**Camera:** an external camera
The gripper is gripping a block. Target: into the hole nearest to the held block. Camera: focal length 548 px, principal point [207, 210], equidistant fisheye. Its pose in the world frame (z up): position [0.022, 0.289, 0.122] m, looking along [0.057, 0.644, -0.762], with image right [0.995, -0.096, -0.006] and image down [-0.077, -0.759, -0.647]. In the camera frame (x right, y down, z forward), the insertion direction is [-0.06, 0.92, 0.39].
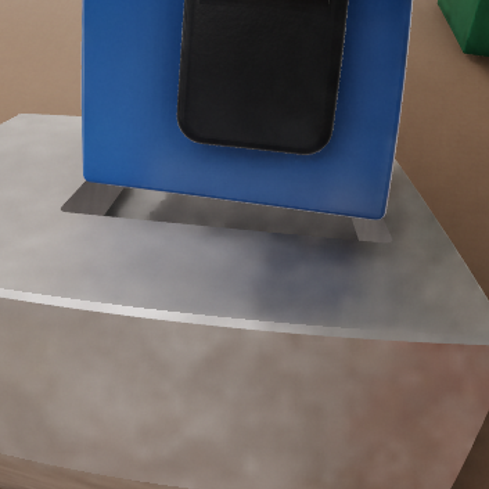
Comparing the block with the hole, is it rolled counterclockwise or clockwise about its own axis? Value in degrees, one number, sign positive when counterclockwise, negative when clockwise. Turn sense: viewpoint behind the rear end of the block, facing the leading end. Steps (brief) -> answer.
Across its leading end, its midline runs from [134, 148] to [378, 178]
Matched to the hole, that would run from [128, 152] to [376, 172]
So it's rolled about 8° clockwise
=> -8

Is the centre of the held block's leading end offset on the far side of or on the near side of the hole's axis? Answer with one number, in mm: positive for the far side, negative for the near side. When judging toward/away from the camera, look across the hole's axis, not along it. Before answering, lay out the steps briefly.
Leading end at [252, 161], hole at [234, 172]
Gap along the axis ≈ 2.7 mm
Pushed straight in, it lands at [251, 174]
Its miss has a component of 1.1 px to the near side
Scale that way ≈ 1.63 px/mm
Offset = 1.1 / 1.63 = 0.7 mm
=> -0.7

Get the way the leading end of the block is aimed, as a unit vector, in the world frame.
[-0.10, -0.47, -0.88]

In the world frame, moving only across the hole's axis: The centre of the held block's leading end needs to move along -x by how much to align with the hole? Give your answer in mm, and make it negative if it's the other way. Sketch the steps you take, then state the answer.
Move right ≈ -3.3 mm, along [0.98, -0.20, -0.02]
Move to the far side ≈ 0.7 mm, along [0.17, 0.87, -0.45]
x: -3.3 × 0.98 + 0.7 × 0.17 = -3.1 mm
=> 3.1

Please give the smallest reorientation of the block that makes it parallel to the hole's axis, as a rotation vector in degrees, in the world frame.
[2, 0, 0]

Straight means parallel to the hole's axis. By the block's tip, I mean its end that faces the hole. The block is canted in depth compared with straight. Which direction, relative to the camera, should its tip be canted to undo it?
Away from the camera

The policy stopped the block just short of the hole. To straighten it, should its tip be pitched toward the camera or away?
Its tip should be pitched away from the camera.

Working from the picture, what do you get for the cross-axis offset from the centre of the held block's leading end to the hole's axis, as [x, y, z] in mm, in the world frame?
[-3.1, 1.2, -0.2]

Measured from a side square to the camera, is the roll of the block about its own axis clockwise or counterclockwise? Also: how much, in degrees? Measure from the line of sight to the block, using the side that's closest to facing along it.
Clockwise, 9 degrees

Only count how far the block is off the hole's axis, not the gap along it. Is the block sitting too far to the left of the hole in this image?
No

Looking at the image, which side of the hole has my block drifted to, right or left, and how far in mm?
Right, 3.3 mm
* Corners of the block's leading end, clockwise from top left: [79, 184], [171, 125], [373, 148], [385, 224]
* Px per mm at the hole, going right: 5.1
